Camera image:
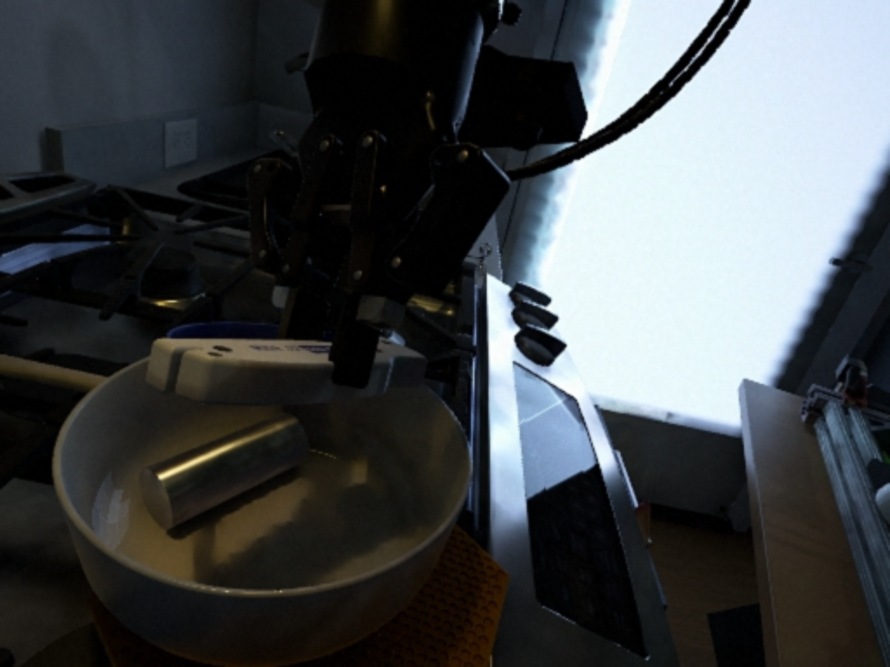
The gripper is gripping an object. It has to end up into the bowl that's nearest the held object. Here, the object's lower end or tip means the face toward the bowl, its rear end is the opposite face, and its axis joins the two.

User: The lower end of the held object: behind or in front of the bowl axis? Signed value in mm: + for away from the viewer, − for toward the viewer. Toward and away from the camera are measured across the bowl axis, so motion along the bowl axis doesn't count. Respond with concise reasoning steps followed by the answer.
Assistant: Lower end at (297, 377), bowl at (285, 429)
Gap along the axis ≈ 23.1 mm
Pushed straight in, it lands at (293, 419)
Its miss has a component of 10.3 px away from the viewer
Scale that way ≈ 1.29 px/mm
Offset = 10.3 / 1.29 = 8.0 mm
=> +8.0
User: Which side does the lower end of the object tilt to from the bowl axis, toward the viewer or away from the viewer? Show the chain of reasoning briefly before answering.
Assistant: If it were straight, the object would be seen about 58° from end-on
It's seen about 75° from end-on
Its rear end leans 75 - 58 = 17° away from the viewer, so its lower end points toward the viewer
=> toward
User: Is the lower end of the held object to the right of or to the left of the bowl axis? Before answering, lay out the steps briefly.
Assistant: Lower end at (297, 377), bowl at (285, 429)
Gap along the axis ≈ 23.1 mm
Pushed straight in, it lands at (293, 419)
Its miss has a component of 7.0 px to the right
Scale that way ≈ 2.21 px/mm
Offset = 7.0 / 2.21 = 3.2 mm
=> right
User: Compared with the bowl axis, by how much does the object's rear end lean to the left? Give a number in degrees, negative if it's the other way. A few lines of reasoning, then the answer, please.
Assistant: Lower end at (297, 377)
10 mm back along its center line: (302, 357)
If it were straight, that would be at (299, 359)
The difference has a component of 2.7 px to the right
At about 2.28 px/mm, that's 2.7 / 2.28 = 1.2 mm
Its rear end leans asin(1.2 / 10) = 7° that way, so its lower end points to the left
=> -7
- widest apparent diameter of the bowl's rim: 405 px
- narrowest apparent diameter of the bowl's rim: 248 px
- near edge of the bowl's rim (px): (267, 589)
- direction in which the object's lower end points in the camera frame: [-0.26, 0.96, 0.13]
